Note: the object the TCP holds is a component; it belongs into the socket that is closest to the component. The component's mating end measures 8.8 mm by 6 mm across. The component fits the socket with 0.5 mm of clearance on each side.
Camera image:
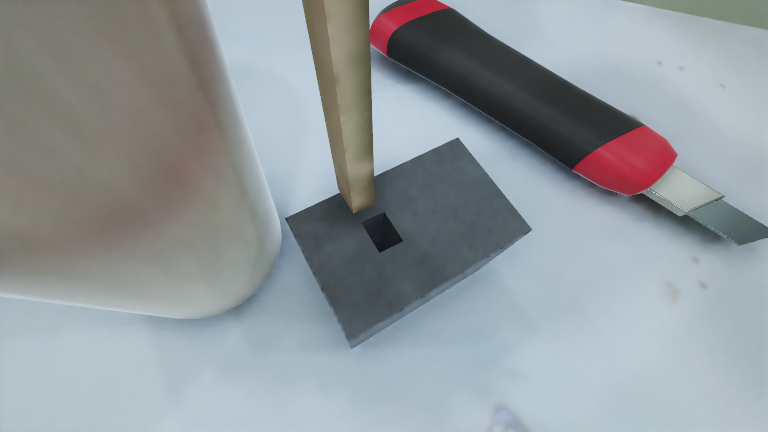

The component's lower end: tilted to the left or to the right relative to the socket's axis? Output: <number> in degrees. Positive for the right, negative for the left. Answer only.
+5
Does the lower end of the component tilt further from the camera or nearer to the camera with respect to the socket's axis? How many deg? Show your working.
If it were straight, the component would be seen about 28° from end-on
It's seen about 35° from end-on
Its upper end leans 35 - 28 = 7° further from the camera, so its lower end points nearer to the camera
Answer: nearer, 7°
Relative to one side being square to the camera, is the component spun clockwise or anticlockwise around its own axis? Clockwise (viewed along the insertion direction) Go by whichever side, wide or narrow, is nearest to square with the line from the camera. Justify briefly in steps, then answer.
Across its lower end, its midline runs from (345, 201) to (366, 191)
Square to the camera, that would run from (344, 197) to (368, 195)
So it's rolled about 23° anticlockwise
Answer: anticlockwise
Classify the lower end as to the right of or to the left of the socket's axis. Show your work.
Lower end at (356, 196), socket at (382, 231)
Gap along the axis ≈ 5.1 mm
Pushed straight in, it lands at (356, 205)
Its miss has a component of 28.1 px to the left
Scale that way ≈ 3.77 px/mm
Offset = 28.1 / 3.77 = 7.5 mm
Answer: left
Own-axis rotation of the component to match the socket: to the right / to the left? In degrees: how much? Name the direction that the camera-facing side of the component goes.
right, 1°
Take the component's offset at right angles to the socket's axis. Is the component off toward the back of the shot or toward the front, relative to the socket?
Toward the back
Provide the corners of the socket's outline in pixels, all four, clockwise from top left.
(361, 222), (383, 211), (403, 241), (379, 253)
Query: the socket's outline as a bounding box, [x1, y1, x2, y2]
[361, 211, 403, 253]
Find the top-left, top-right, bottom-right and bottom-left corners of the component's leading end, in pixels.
(338, 189), (358, 180), (374, 204), (353, 214)
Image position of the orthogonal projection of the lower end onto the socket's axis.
(383, 224)
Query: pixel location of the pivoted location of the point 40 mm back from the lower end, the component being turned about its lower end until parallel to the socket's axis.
(357, 66)
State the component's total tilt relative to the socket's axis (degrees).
8°
